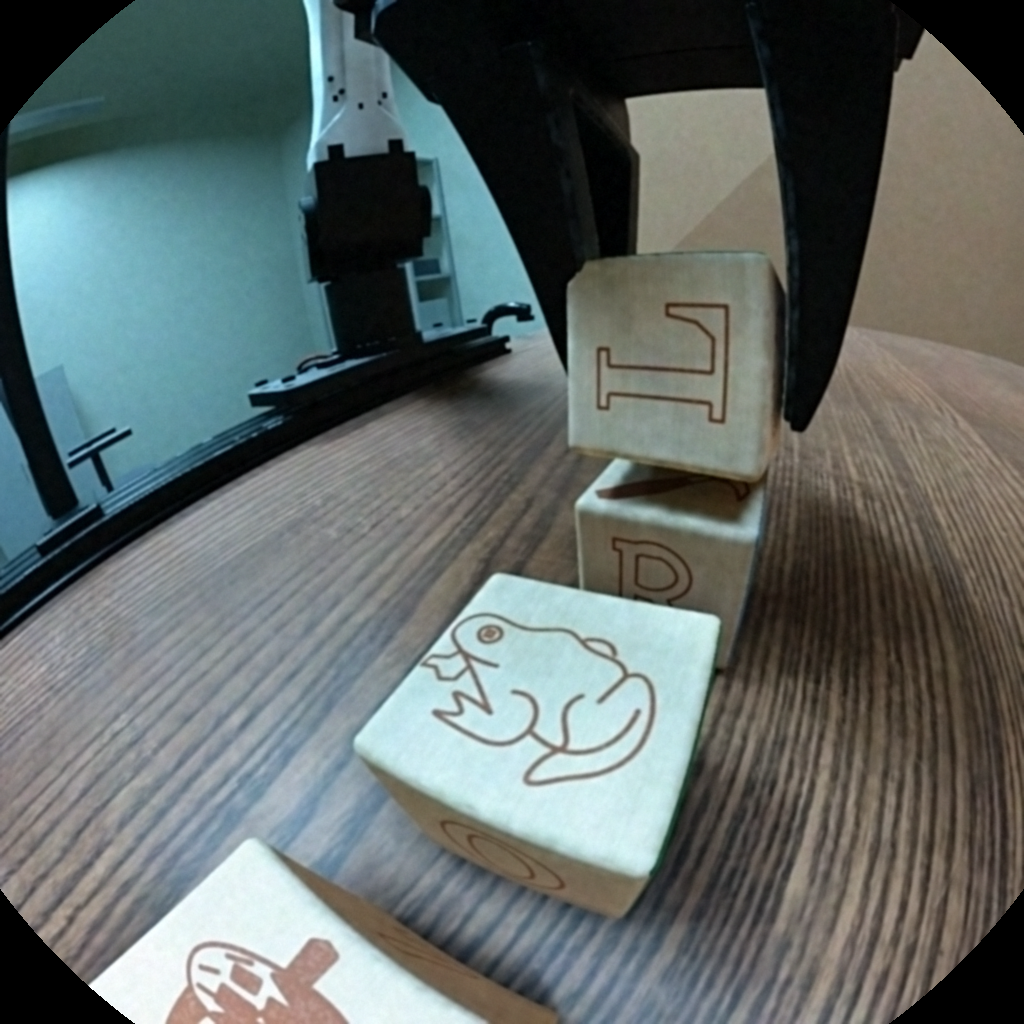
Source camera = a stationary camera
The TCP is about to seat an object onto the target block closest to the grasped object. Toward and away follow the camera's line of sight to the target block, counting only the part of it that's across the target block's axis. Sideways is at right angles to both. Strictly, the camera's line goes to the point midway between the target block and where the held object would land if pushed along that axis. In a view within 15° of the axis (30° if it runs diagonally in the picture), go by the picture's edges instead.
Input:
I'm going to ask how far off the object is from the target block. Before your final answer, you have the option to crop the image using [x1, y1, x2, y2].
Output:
[370, 150, 810, 590]
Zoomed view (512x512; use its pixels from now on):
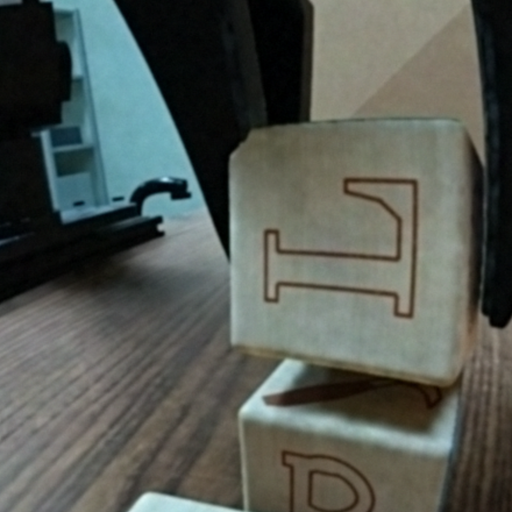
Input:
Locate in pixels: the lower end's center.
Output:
[367, 348]
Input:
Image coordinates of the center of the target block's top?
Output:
[365, 378]
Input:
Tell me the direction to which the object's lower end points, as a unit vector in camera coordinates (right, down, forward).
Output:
[0.03, 0.94, 0.35]
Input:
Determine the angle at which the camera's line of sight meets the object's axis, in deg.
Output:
78.4
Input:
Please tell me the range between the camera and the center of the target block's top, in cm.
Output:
7.8 cm
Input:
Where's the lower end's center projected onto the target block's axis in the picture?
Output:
[366, 347]
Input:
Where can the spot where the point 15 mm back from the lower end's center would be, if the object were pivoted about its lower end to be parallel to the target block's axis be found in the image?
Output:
[368, 246]
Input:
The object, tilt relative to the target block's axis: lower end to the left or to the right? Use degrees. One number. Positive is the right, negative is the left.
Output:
-2.1
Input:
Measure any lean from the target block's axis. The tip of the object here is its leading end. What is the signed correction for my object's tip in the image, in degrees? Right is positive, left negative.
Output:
2.1°
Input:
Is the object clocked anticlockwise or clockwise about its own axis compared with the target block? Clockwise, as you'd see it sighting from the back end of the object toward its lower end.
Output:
Clockwise
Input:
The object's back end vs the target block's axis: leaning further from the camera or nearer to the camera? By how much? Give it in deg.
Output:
10.6° further
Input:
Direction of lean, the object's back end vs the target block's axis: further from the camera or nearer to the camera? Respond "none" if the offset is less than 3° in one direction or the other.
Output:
Further
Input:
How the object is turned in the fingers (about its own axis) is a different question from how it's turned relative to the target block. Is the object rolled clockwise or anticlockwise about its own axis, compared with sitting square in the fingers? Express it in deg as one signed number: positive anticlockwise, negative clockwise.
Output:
-6.2
